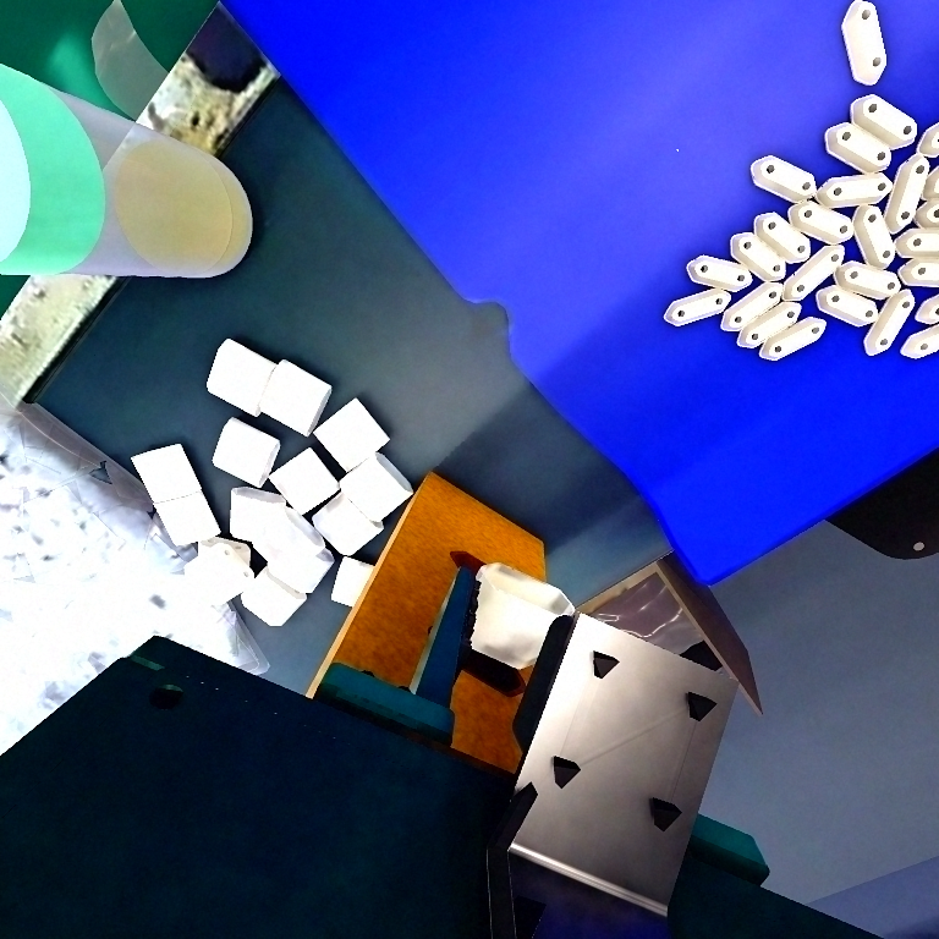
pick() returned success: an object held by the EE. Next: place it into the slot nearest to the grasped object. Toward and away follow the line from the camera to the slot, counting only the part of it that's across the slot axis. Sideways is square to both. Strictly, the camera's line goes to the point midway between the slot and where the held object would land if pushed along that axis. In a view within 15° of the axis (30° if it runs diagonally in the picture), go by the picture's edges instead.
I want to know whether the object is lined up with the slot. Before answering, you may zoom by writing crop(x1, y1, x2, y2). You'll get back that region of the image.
crop(380, 550, 580, 750)
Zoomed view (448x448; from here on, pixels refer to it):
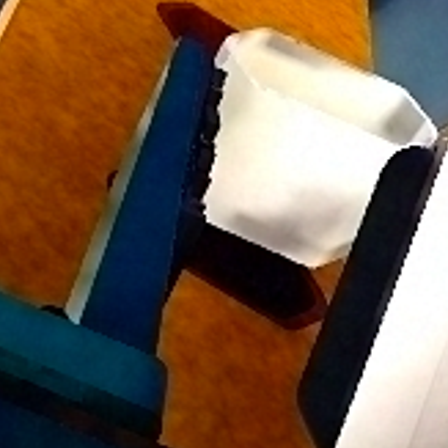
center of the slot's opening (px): [219, 244]
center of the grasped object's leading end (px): [251, 208]
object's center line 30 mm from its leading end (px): [328, 92]
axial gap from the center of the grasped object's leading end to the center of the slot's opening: 9.7 mm
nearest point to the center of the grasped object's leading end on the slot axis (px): [251, 207]
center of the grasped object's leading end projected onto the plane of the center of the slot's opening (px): [220, 246]

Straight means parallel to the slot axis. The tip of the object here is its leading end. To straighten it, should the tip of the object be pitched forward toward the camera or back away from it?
The tip should be pitched forward toward the camera.

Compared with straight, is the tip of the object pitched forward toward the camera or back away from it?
The tip is pitched back away from the camera.

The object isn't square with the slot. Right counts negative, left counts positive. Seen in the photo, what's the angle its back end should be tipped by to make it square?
-4°

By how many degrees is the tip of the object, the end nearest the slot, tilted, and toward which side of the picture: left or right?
4° to the right

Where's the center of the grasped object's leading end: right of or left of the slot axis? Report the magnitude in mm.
right, 0.2 mm
